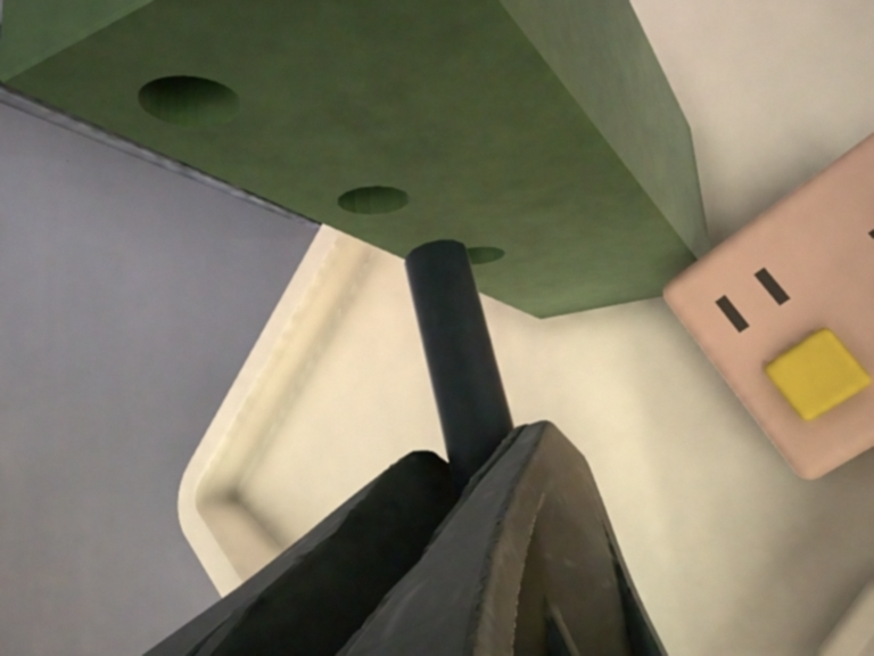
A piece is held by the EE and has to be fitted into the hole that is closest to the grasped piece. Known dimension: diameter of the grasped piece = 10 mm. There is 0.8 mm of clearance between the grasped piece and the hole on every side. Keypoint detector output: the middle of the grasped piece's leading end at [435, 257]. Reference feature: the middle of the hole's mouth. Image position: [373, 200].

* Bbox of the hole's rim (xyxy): [337, 186, 409, 214]
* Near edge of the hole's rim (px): [371, 186]
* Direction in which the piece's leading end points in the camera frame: [-0.21, -0.89, 0.40]
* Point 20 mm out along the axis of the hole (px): [381, 323]
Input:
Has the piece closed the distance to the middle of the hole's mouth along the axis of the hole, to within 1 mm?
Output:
No
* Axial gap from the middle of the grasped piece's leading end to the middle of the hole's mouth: 11 mm
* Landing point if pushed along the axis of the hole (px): [430, 192]
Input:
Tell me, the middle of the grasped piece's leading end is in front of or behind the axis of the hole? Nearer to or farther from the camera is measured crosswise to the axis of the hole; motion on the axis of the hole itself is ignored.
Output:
In front
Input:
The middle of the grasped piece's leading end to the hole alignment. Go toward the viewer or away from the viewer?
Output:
Away
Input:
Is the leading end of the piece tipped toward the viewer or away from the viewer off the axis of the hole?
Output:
Away
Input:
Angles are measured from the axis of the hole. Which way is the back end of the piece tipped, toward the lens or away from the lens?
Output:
Toward the lens
